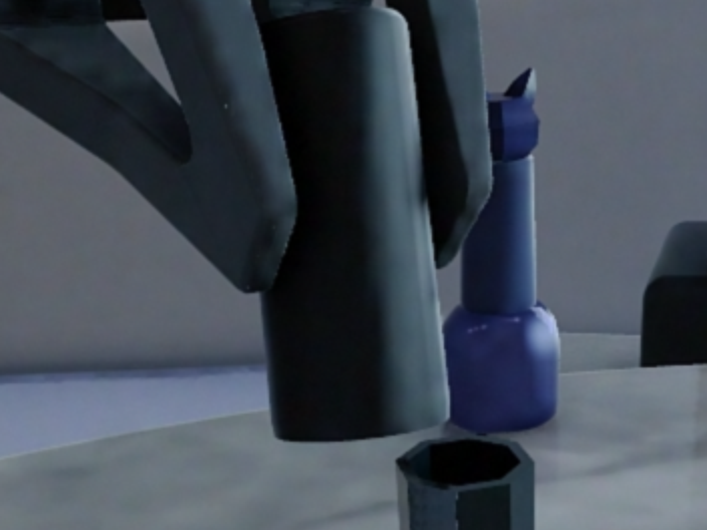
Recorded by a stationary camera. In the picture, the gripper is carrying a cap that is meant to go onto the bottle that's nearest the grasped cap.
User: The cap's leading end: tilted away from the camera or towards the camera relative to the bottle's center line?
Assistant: towards
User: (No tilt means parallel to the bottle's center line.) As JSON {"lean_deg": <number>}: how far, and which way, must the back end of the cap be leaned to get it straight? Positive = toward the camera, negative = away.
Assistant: {"lean_deg": 14.2}
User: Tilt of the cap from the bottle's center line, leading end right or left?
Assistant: right
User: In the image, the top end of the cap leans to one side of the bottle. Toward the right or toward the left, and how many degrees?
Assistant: Toward the left, 2.6°
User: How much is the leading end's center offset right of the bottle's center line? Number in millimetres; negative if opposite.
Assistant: -11.7
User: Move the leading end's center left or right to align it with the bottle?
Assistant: right
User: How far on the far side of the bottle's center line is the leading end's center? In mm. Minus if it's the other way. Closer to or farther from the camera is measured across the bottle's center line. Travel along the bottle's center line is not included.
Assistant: 0.1
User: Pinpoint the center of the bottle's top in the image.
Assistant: (463, 460)
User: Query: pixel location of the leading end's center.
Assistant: (360, 425)
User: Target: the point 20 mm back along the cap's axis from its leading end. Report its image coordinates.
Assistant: (343, 250)
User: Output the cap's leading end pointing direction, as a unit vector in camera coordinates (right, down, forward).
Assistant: [0.12, 0.97, 0.20]
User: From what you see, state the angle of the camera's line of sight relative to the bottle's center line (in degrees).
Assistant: 65.0
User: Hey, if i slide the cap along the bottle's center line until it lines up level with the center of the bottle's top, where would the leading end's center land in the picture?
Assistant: (363, 465)
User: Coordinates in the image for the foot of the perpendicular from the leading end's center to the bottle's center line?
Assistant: (462, 420)
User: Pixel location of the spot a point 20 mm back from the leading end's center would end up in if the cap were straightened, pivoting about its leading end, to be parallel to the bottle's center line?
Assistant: (349, 256)
